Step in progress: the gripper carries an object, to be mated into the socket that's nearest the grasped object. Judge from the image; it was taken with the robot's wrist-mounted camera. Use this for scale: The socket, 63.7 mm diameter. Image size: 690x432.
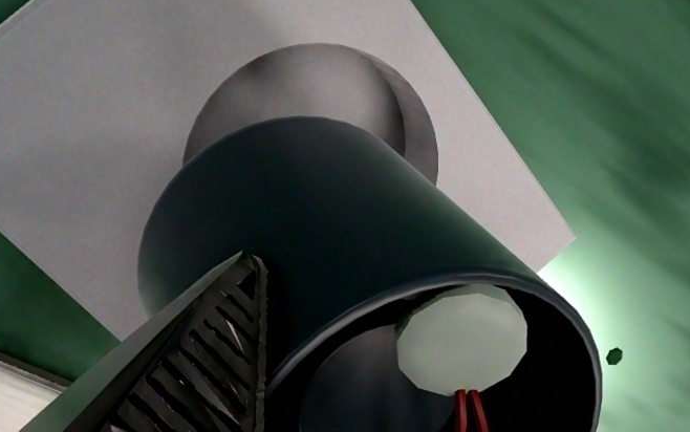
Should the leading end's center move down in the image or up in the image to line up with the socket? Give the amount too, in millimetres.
Up, 8.8 mm
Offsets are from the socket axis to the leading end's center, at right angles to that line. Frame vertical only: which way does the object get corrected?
Toward the top
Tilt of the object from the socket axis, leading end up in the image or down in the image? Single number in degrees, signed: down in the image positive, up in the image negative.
-8
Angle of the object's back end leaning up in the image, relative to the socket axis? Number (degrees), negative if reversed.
-8
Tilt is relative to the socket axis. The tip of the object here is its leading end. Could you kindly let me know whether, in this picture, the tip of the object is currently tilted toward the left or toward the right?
The tip is tilted toward the left.
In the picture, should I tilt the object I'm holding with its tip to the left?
No
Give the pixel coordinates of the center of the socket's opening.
[316, 175]
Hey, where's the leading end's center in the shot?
[286, 251]
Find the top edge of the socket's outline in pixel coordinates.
[313, 42]
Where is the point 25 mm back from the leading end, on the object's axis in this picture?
[325, 310]
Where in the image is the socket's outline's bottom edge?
[319, 296]
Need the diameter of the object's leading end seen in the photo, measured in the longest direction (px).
294 px
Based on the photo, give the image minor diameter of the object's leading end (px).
245 px
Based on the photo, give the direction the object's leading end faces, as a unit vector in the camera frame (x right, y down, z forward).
[-0.40, -0.38, 0.84]
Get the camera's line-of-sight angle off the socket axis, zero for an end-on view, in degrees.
21°
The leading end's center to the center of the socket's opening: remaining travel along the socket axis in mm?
26.0 mm
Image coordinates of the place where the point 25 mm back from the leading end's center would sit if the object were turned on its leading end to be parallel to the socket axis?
[314, 296]
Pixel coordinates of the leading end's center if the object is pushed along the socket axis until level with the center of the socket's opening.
[263, 214]
